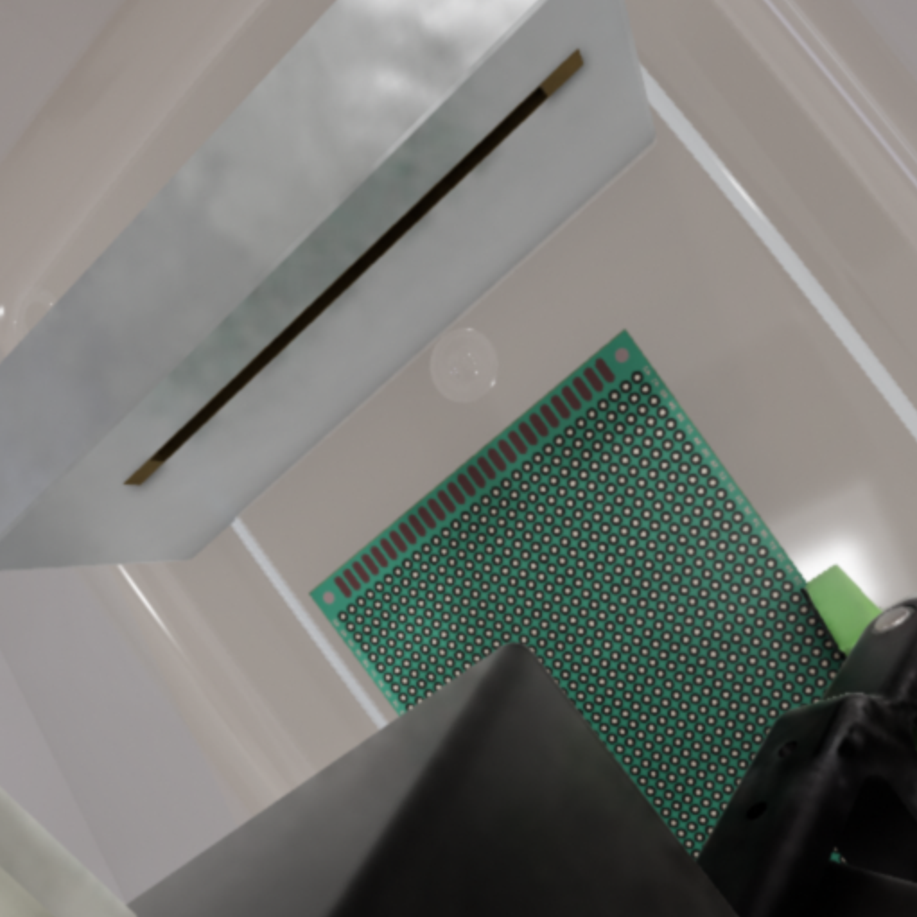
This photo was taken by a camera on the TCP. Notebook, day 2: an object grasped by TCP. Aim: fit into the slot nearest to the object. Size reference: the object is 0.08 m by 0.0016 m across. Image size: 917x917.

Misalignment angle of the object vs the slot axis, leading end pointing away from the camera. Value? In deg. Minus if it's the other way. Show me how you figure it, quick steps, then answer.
If it were straight, the object would be seen about 75° from end-on
It's seen about 77° from end-on
Its rear end leans 77 - 75 = 2° farther from the camera, so its leading end points closer to the camera
Answer: -2

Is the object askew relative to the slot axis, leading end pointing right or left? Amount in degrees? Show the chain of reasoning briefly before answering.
Leading end at (456, 470)
50 mm back along its center line: (611, 682)
If it were straight, that would be at (610, 684)
The difference has a component of 1.7 px right
At about 5.24 px/mm, that's 1.7 / 5.24 = 0.3 mm
Its rear end leans asin(0.3 / 50) = 0° that way
Answer: 0 deg

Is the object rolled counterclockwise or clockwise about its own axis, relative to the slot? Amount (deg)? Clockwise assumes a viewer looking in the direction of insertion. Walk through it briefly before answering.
Across its leading end, its midline runs from (310, 592) to (625, 329)
Matched to the slot, that would run from (308, 592) to (625, 330)
So it's rolled about 1° counterclockwise
Answer: 1 deg counterclockwise

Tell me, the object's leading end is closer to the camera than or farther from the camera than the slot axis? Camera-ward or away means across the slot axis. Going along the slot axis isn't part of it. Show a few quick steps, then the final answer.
Leading end at (456, 470), slot at (334, 291)
Gap along the axis ≈ 24.3 mm
Pushed straight in, it lands at (381, 365)
Its miss has a component of 87.1 px farther from the camera
Scale that way ≈ 2.73 px/mm
Offset = 87.1 / 2.73 = 31.9 mm
Answer: farther

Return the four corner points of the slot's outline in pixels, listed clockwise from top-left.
(148, 460), (541, 83), (547, 96), (163, 461)
